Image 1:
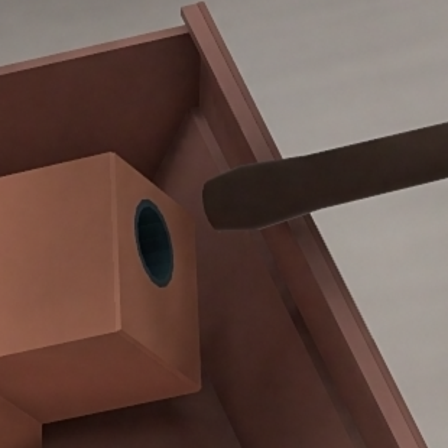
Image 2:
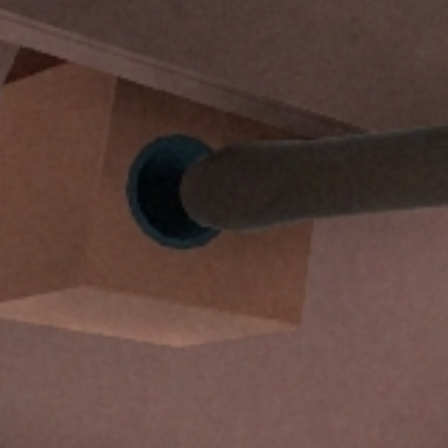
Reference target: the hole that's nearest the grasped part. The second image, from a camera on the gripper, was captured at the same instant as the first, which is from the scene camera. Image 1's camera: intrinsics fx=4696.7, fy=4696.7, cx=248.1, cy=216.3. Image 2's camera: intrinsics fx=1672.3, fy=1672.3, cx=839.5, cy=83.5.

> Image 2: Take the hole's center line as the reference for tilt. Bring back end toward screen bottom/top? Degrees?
Toward screen top, 4°
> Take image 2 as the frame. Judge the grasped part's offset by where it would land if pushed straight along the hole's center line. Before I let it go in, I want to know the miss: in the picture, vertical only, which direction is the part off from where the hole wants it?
Down
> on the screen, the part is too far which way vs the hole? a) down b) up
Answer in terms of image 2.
a
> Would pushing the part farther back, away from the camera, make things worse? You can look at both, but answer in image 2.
No
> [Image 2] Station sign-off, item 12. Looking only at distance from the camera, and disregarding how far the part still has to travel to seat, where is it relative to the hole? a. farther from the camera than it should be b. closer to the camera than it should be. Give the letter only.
b
